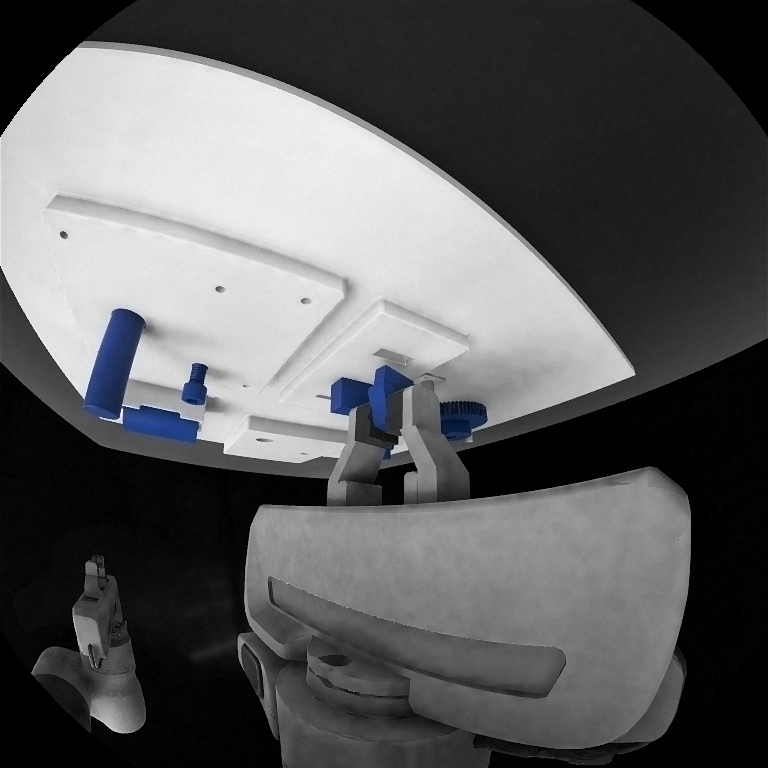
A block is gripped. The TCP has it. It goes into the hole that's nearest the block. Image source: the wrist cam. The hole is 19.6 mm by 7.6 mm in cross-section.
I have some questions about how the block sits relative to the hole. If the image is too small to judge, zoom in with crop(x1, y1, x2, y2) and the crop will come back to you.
crop(350, 320, 450, 420)
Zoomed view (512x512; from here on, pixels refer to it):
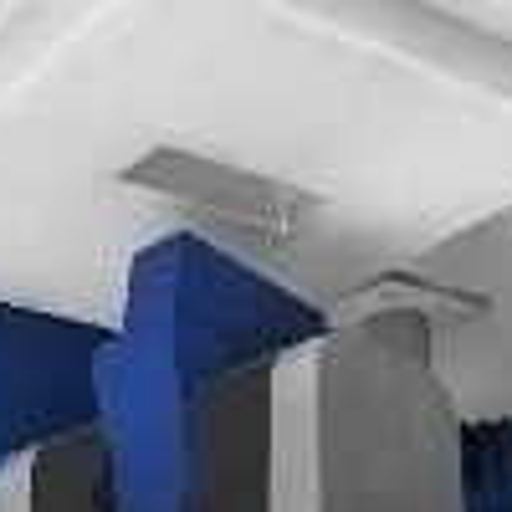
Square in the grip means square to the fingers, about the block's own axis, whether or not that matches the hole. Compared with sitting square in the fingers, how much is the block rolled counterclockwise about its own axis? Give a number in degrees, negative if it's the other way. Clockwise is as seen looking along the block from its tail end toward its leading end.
2
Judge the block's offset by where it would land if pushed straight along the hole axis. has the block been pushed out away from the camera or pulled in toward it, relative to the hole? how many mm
pushed out away from the camera, 3.6 mm
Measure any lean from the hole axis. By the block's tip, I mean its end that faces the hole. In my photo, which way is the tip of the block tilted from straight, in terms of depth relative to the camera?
Away from the camera
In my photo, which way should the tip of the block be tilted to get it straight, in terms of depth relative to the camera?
Toward the camera
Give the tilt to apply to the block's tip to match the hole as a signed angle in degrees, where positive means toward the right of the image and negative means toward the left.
-7°
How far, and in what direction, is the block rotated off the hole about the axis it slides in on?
7 degrees clockwise
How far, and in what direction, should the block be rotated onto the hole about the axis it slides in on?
7 degrees counterclockwise
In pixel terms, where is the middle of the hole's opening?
(227, 191)
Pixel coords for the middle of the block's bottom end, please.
(230, 285)
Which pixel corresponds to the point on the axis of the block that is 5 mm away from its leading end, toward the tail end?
(226, 333)
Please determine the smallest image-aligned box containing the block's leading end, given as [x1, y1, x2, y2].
[131, 228, 326, 337]
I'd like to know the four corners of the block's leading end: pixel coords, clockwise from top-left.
(131, 254), (183, 228), (326, 315), (273, 337)
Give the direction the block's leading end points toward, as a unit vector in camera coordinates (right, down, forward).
[0.10, -0.86, 0.49]
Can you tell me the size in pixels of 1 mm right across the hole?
11.2
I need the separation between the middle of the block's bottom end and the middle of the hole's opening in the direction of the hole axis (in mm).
7.6
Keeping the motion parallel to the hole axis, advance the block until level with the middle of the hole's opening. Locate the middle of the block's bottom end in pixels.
(227, 209)
